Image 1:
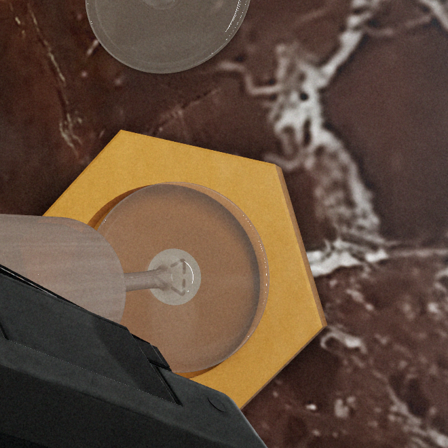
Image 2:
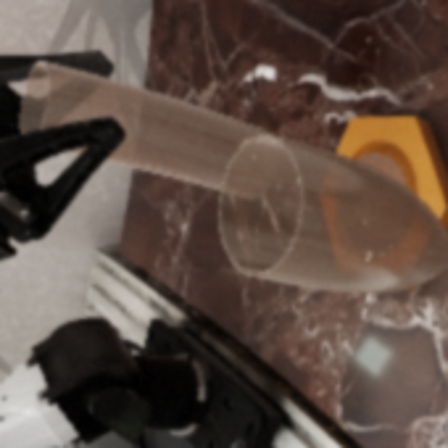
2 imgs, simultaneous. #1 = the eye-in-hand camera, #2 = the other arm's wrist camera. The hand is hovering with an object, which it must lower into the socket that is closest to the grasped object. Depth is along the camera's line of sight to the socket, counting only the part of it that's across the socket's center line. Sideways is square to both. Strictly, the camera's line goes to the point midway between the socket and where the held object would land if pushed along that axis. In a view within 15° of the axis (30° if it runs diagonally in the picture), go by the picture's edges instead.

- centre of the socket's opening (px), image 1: (161, 282)
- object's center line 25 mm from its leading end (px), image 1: (152, 279)
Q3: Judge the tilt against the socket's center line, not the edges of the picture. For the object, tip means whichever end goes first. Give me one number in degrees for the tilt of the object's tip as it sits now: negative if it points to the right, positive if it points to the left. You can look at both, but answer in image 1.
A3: -4°
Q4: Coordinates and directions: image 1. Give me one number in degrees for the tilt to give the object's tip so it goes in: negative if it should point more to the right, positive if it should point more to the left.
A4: +4°
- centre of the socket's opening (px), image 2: (376, 197)
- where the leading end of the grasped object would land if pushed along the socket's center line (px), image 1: (179, 276)
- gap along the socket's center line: 0.005 m
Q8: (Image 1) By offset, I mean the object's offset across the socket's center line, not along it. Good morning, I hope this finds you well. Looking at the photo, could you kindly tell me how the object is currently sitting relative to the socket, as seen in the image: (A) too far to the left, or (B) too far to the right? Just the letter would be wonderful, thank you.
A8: B
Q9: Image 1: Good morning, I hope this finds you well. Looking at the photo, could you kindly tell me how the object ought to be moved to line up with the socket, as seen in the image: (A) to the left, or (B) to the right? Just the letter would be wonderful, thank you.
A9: A
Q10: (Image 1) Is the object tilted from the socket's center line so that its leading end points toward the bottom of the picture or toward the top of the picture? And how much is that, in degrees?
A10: 2° up
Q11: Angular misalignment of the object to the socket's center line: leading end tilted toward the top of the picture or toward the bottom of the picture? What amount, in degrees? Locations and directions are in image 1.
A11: 2° up
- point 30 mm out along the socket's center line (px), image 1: (138, 282)
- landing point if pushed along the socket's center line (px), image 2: (375, 208)
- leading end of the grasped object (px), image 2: (370, 206)
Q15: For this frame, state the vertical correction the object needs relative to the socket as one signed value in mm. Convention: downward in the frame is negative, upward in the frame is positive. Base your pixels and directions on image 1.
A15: -2 mm
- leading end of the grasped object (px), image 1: (175, 276)
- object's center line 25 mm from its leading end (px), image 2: (346, 197)
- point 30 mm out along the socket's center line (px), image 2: (348, 188)
